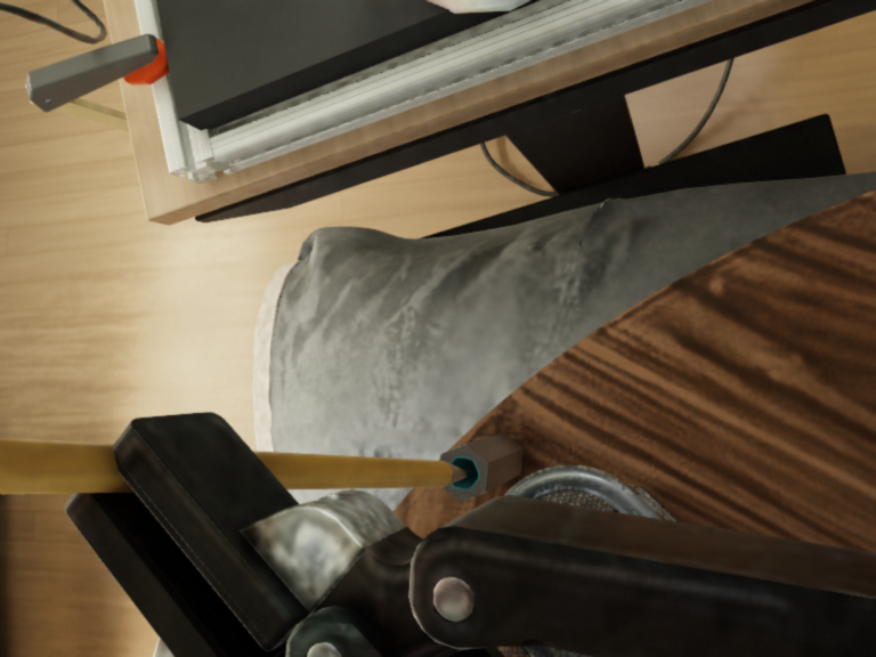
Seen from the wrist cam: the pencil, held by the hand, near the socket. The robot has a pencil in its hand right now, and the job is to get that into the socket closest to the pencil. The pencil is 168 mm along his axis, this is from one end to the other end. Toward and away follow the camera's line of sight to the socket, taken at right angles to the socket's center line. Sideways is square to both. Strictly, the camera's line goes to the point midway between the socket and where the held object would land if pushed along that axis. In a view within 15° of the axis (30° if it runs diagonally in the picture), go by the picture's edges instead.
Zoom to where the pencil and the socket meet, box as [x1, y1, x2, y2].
[420, 430, 540, 550]
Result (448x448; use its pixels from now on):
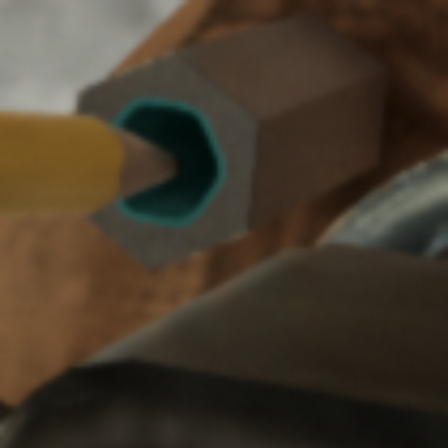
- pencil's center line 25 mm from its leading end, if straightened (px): [75, 209]
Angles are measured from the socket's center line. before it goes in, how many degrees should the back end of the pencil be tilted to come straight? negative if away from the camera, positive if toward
+4.4°
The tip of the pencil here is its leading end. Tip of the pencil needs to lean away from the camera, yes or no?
Yes
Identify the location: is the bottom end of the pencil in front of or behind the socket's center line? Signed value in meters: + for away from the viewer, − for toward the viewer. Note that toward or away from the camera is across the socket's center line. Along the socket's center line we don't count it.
-0.002
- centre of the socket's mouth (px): [161, 161]
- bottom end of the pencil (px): [179, 165]
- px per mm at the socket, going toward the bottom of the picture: 12.8
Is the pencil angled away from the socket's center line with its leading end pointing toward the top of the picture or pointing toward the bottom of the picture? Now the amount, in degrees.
down, 9.4°
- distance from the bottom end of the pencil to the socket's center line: 0.003 m
